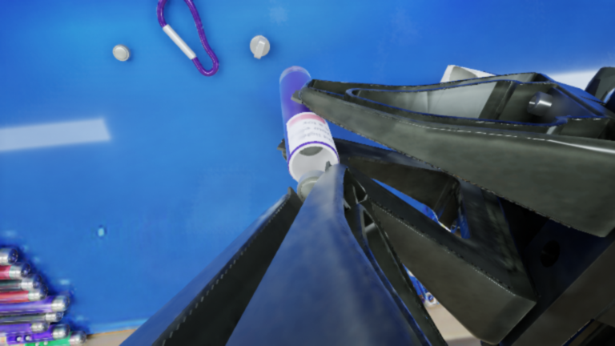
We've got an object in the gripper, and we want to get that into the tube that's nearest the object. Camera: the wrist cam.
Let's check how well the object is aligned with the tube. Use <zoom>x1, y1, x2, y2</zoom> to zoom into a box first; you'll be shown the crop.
<zoom>240, 130, 340, 230</zoom>
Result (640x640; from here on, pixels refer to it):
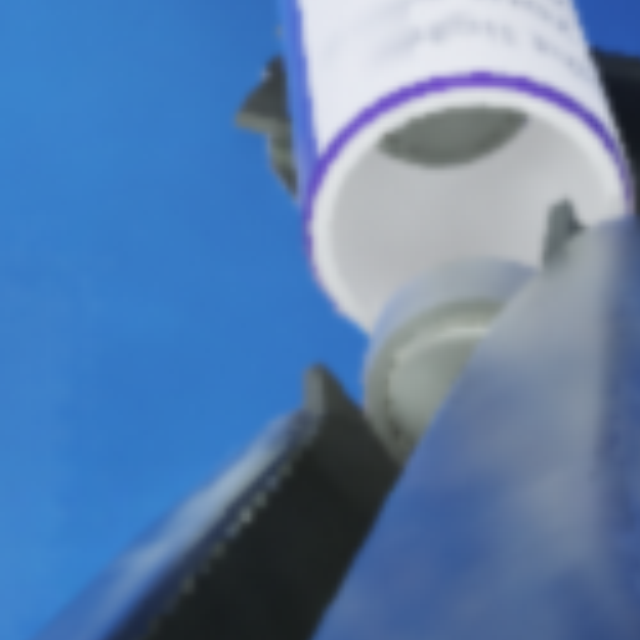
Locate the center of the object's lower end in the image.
(489, 359)
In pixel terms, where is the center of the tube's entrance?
(468, 225)
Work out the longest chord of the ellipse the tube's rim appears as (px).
280 px
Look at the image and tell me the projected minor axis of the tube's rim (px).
236 px
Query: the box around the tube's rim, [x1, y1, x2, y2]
[329, 102, 607, 339]
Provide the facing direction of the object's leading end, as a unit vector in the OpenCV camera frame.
[0.11, -0.46, 0.88]
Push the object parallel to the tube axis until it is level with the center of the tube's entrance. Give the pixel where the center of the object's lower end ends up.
(468, 265)
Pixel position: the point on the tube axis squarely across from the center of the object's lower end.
(490, 318)
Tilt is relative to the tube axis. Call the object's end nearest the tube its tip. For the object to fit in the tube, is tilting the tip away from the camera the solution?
No
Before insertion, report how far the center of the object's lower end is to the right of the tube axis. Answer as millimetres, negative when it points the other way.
0
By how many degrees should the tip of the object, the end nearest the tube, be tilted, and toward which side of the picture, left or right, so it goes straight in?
11° to the left
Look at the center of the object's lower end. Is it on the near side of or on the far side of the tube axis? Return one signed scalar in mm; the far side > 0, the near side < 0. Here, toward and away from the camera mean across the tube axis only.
2
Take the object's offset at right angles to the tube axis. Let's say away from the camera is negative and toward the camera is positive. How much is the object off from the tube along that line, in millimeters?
-2 mm
